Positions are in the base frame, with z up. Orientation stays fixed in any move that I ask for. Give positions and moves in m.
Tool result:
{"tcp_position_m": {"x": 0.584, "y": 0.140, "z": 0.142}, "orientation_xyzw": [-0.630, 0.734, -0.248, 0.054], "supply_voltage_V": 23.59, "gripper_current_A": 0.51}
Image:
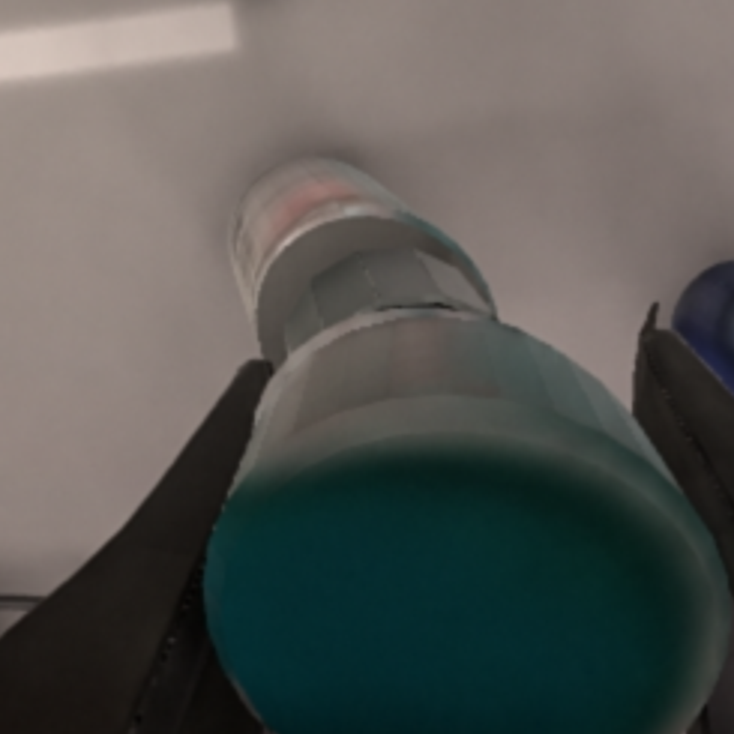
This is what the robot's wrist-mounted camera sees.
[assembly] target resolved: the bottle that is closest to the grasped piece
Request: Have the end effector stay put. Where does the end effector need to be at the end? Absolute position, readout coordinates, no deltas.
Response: {"x": 0.584, "y": 0.140, "z": 0.142}
